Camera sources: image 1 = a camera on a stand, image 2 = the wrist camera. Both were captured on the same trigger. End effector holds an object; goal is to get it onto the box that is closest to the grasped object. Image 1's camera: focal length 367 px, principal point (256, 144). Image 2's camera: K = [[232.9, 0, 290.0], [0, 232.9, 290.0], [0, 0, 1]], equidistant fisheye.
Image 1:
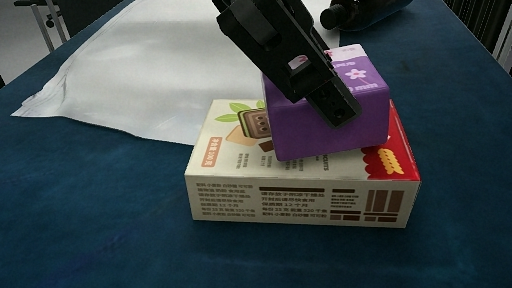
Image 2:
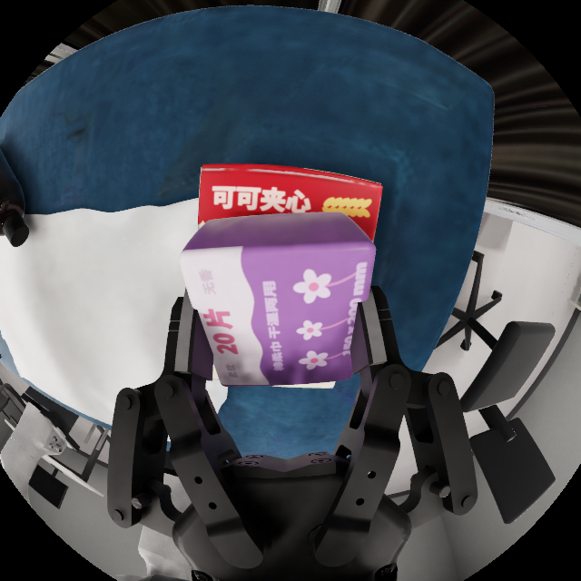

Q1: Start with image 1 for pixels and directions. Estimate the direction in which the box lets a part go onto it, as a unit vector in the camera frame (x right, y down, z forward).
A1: [0.06, 0.79, 0.60]
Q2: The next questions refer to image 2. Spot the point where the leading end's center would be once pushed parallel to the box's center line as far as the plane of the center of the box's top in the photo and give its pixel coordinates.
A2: (278, 277)
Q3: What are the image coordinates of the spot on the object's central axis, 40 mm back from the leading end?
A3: (277, 332)
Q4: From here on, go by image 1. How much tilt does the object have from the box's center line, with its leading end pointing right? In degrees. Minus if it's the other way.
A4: 7
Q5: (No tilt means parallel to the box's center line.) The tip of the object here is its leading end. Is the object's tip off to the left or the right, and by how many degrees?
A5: The right, 7°
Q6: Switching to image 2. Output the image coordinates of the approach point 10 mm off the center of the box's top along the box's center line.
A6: (279, 310)
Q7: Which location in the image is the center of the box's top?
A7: (279, 302)
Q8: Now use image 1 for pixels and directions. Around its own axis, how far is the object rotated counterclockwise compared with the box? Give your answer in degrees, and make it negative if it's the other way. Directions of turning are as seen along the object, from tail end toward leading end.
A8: 9
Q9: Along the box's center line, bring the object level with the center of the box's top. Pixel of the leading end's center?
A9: (320, 131)
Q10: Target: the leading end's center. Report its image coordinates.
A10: (320, 124)
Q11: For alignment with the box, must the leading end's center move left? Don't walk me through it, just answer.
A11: Yes
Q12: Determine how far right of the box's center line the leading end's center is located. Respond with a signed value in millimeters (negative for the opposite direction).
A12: 15
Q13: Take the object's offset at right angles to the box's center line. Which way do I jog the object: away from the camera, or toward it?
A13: toward
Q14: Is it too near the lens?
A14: No
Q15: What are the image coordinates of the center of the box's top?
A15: (298, 132)
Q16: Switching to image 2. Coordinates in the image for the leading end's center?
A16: (278, 281)
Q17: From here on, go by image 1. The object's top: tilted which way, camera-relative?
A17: Toward the camera.
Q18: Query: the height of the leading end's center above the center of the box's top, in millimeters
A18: 6 mm
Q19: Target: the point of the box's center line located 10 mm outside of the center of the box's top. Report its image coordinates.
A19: (298, 121)
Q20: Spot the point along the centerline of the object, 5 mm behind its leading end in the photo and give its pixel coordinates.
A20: (319, 119)
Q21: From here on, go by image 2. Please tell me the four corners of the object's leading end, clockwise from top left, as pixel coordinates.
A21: (203, 220), (345, 211), (336, 329), (229, 334)
